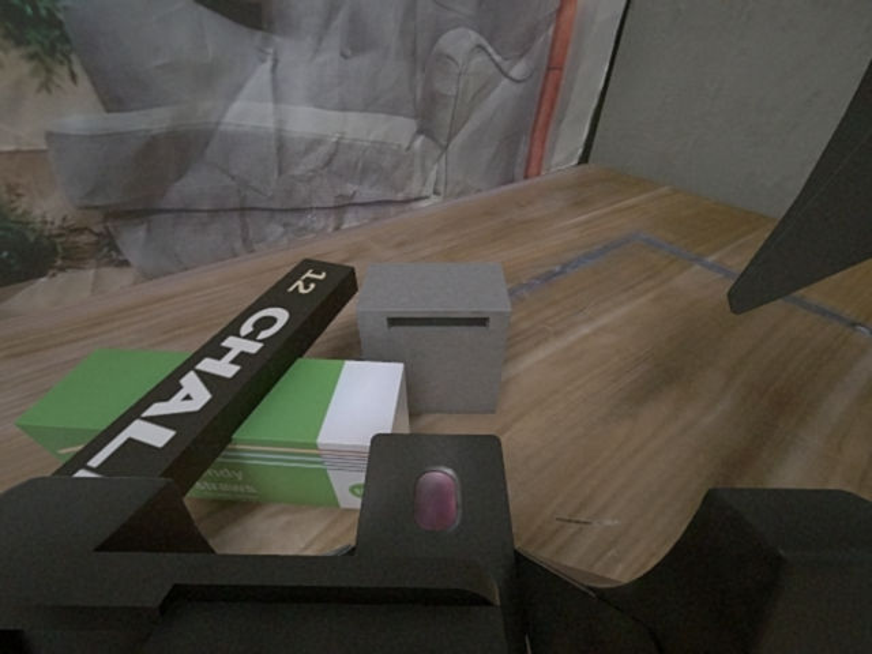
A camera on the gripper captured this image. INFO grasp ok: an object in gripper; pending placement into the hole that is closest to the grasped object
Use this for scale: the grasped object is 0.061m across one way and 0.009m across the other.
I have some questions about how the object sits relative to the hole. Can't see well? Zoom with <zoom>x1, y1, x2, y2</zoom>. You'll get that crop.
<zoom>280, 250, 610, 580</zoom>
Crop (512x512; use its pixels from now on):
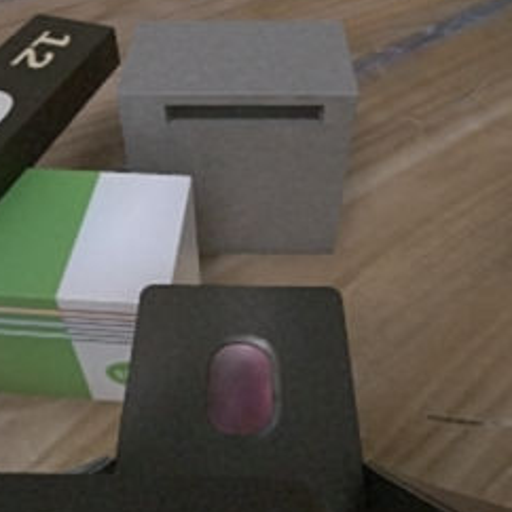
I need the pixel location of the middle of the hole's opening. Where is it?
[244, 115]
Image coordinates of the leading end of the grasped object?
[241, 292]
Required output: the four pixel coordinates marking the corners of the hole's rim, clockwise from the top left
[164, 104], [324, 105], [322, 126], [166, 125]
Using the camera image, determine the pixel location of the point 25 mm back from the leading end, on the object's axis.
[240, 373]
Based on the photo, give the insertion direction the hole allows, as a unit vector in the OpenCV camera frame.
[0.01, -0.65, 0.76]
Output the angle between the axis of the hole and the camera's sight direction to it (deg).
39.8
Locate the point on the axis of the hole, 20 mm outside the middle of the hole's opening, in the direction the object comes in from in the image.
[243, 150]
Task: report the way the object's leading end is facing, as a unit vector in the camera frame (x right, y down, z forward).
[0.01, -0.69, 0.72]
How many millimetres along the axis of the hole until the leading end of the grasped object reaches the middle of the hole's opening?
74.5 mm
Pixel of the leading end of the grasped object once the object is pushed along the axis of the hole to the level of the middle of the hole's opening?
[243, 133]
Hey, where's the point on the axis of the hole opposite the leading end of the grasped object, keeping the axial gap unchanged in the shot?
[242, 274]
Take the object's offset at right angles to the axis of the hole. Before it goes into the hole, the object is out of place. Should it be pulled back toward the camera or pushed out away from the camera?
Pulled back
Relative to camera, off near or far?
Far
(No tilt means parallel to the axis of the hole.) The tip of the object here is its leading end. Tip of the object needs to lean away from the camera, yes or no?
Yes
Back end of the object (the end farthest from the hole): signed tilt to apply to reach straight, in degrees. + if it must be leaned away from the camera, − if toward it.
-3.3°
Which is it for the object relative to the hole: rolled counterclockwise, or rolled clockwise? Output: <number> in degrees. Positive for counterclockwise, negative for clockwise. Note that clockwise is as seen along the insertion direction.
-0.8
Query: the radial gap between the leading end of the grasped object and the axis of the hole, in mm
9.4
